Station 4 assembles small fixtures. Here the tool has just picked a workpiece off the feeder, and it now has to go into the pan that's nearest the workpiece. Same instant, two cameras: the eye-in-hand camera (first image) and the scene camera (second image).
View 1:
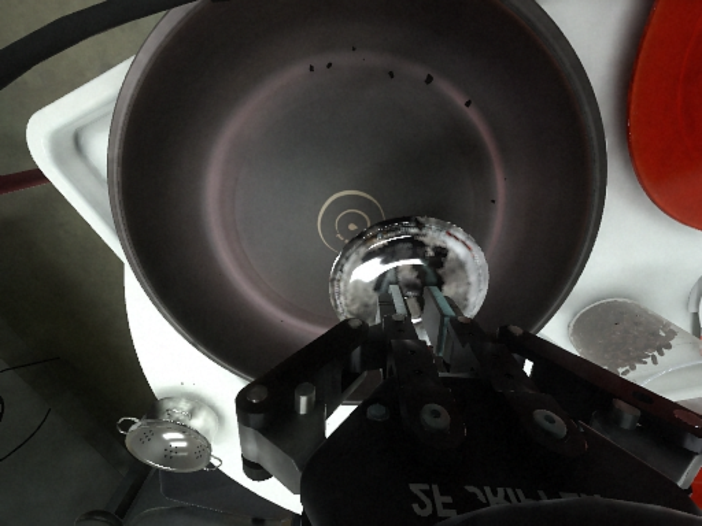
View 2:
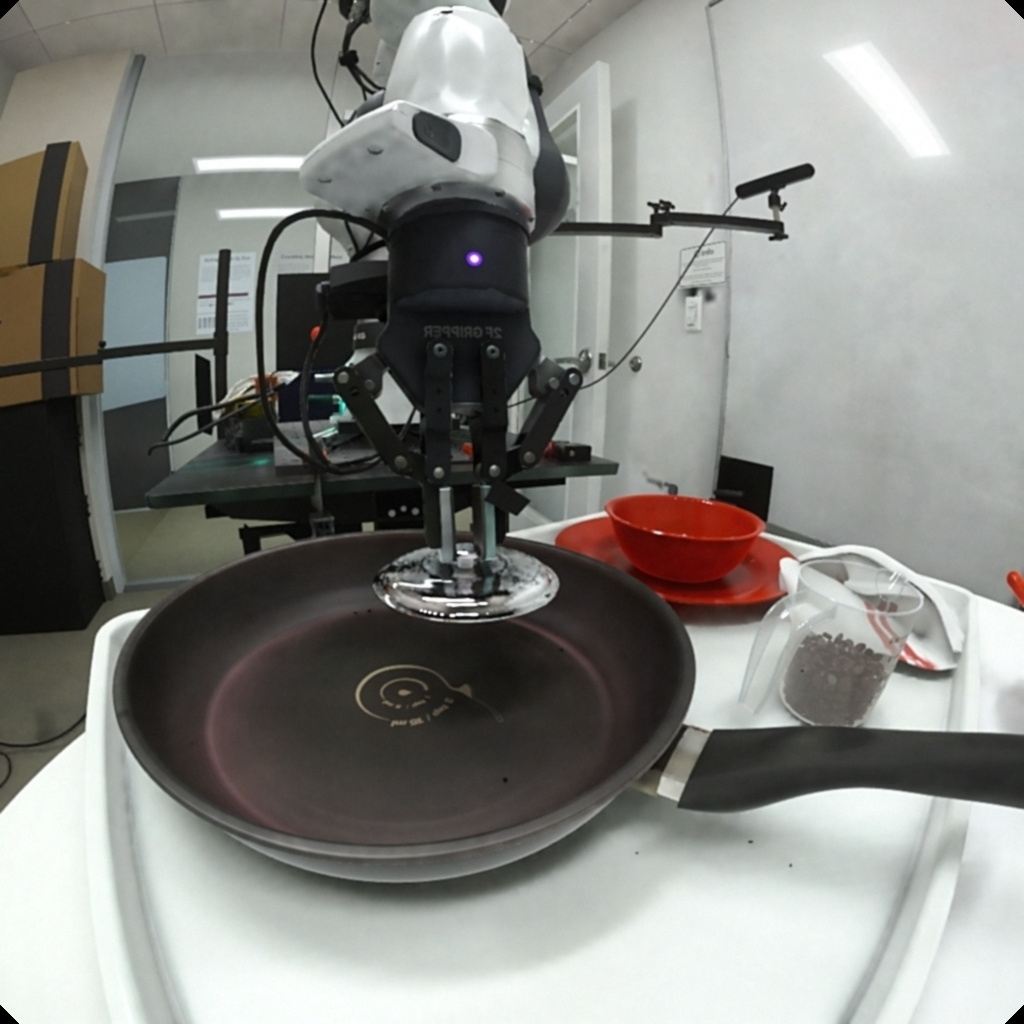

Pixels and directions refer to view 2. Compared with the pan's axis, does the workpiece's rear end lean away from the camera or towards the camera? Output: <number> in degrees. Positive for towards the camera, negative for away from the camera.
-1

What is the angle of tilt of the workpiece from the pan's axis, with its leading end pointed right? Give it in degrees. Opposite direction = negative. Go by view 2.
0
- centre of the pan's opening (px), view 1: [351, 260]
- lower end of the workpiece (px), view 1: [407, 289]
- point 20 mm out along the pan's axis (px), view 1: [350, 275]
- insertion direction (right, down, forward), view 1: [0.03, -0.49, 0.87]
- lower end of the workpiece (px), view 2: [465, 580]
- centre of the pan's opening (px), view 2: [399, 614]
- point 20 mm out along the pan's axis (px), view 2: [397, 580]
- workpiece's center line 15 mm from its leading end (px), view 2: [465, 553]
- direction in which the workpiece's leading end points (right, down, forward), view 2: [-0.02, 0.97, 0.25]
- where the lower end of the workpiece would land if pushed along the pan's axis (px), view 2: [466, 615]
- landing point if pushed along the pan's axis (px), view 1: [402, 272]

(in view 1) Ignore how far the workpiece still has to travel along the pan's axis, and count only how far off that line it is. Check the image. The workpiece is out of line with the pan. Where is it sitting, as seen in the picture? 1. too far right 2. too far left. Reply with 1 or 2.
1

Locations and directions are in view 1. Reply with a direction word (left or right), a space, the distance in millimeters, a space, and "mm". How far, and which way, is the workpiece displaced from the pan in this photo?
right 33.7 mm
